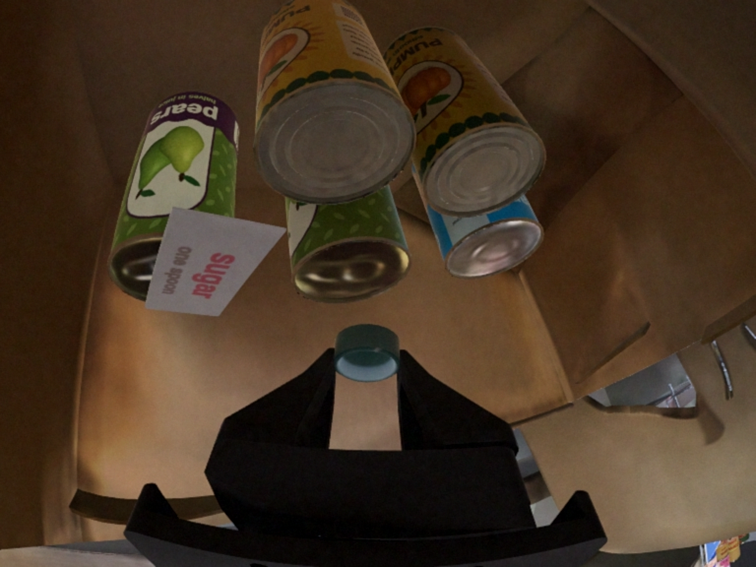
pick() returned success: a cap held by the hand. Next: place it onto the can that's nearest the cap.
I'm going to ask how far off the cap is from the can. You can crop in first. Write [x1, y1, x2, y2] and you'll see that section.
[290, 190, 500, 400]
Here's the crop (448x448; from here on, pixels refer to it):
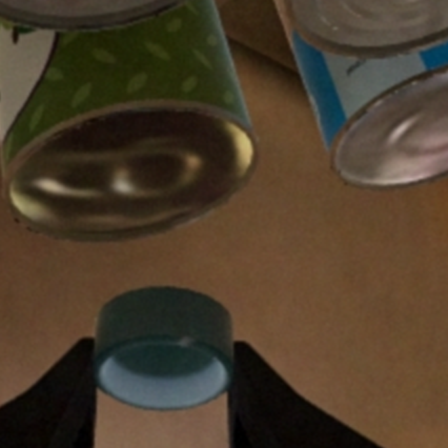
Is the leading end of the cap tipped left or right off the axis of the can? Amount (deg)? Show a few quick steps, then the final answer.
Leading end at (164, 328)
10 mm back along its center line: (163, 371)
If it were straight, that would be at (173, 375)
The difference has a component of 9.4 px left
At about 5.15 px/mm, that's 9.4 / 5.15 = 1.8 mm
Its back end leans asin(1.8 / 10) = 10° that way, so its leading end points right
So: 10 degrees right
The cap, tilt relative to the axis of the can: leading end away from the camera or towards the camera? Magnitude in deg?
17 degrees away
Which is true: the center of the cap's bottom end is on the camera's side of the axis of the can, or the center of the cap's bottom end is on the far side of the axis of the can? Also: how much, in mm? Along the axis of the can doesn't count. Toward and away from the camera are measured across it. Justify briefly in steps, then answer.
Leading end at (164, 328), can at (132, 176)
Gap along the axis ≈ 35.3 mm
Pushed straight on, it lands at (133, 177)
Its miss has a component of 0.9 px away from the camera
Scale that way ≈ 2.25 px/mm
Offset = 0.9 / 2.25 = 0.4 mm
So: 0.4 mm to the far side
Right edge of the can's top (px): (252, 153)
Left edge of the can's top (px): (11, 201)
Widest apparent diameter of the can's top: 247 px
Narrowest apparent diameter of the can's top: 123 px
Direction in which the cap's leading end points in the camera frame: [0.00, -0.72, 0.69]
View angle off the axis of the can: 61 degrees
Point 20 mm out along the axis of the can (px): (148, 259)
